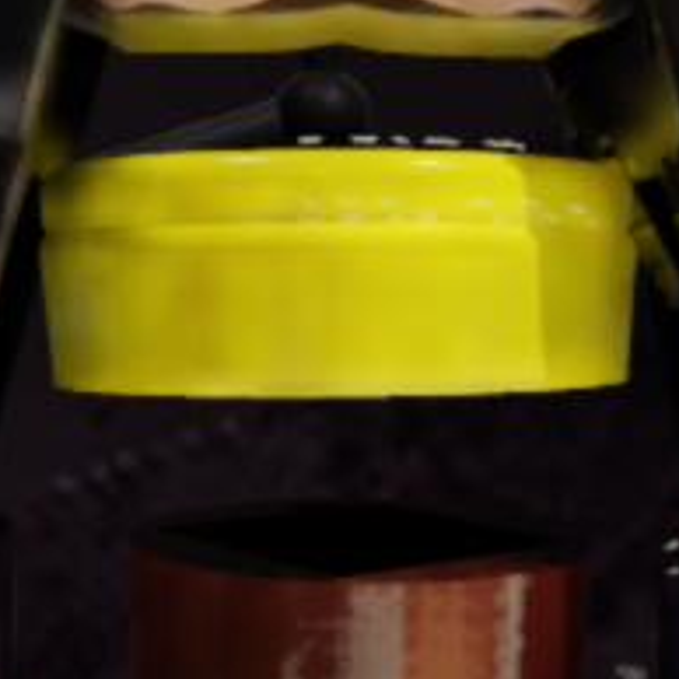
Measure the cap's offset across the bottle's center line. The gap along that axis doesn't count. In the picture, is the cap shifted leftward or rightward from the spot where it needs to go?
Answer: It's shifted leftward.
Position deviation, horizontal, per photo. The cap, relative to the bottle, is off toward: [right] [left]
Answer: Left
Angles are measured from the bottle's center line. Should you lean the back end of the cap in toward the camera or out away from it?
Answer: toward
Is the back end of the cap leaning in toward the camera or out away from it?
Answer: away
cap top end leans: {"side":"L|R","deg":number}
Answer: {"side":"L","deg":2}
